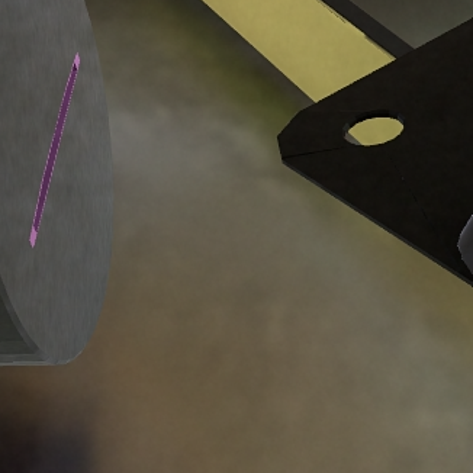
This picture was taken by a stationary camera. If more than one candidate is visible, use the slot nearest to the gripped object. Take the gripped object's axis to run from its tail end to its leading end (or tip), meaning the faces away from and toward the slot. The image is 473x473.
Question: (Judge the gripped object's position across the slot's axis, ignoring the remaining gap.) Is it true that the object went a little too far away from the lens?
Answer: No

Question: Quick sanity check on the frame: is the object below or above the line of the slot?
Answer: Below

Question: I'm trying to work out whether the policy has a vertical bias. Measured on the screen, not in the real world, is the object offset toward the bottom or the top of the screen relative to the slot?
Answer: Bottom

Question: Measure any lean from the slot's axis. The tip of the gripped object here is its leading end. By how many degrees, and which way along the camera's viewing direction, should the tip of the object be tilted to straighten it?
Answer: 11° toward the camera

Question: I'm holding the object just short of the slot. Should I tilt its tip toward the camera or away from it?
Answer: Toward the camera.

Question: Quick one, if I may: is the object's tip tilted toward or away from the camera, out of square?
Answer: Away

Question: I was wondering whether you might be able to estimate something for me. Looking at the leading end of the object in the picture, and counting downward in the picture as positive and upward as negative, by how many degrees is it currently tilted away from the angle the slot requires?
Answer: -3°
